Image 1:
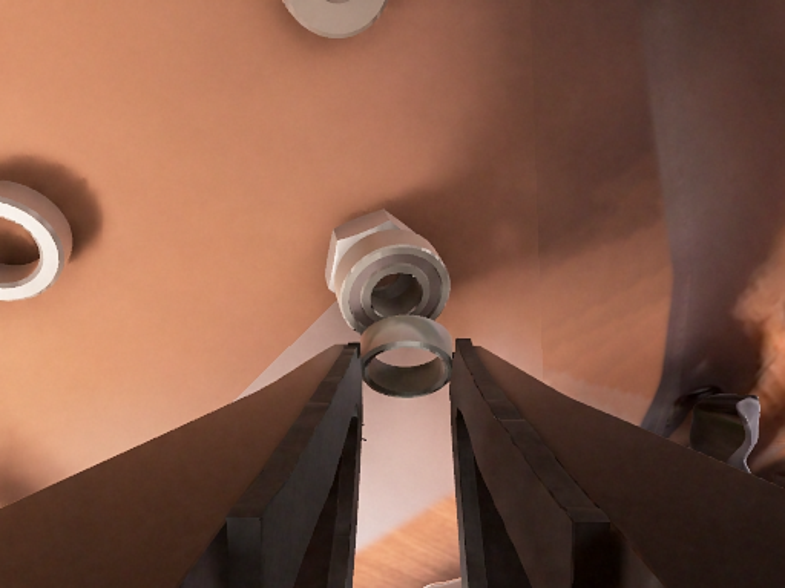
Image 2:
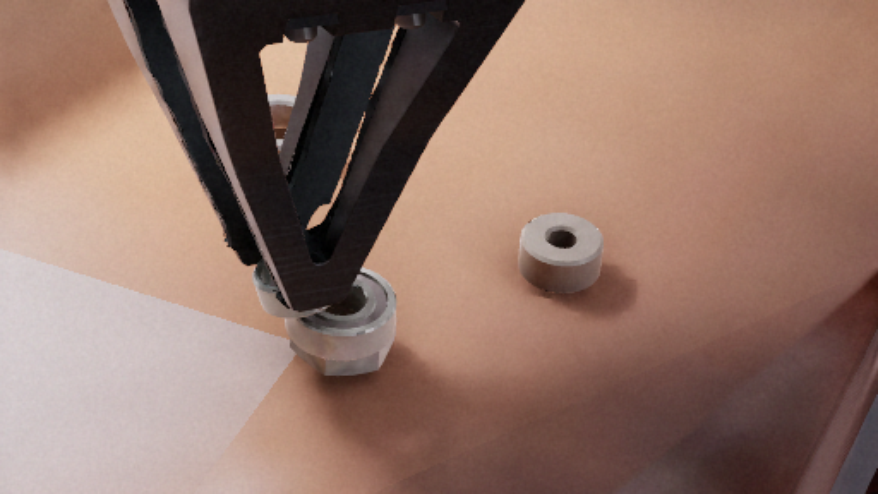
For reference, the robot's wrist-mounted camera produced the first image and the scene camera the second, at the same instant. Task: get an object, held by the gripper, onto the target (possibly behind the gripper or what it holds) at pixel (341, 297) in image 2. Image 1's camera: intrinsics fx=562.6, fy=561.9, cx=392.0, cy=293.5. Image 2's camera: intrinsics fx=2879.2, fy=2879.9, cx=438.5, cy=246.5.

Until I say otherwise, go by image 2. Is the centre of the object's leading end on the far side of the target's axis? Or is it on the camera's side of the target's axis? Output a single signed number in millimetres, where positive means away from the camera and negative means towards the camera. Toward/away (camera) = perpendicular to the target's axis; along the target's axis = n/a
-4.2
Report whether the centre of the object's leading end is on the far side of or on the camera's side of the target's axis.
Camera's side
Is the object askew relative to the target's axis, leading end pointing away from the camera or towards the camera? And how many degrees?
Towards, 6 degrees
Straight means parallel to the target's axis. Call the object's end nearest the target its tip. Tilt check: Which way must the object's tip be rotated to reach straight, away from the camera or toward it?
The tip must be rotated 6° away from the camera.
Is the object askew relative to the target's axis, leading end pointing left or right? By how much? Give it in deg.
Right, 18 degrees
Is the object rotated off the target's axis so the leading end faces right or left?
Right
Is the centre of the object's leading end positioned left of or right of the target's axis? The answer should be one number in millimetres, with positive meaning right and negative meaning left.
-6.9
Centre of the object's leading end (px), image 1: [405, 343]
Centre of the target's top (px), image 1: [396, 296]
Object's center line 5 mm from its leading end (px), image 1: [406, 364]
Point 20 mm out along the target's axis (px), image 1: [424, 363]
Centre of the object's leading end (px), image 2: [305, 292]
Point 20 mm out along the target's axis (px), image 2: [345, 216]
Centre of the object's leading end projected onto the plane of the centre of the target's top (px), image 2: [305, 309]
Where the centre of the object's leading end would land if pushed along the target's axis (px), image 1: [400, 330]
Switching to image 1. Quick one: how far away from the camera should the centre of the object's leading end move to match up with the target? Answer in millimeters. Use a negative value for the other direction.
-7.9
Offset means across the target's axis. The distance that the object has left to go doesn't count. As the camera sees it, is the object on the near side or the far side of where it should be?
the far side
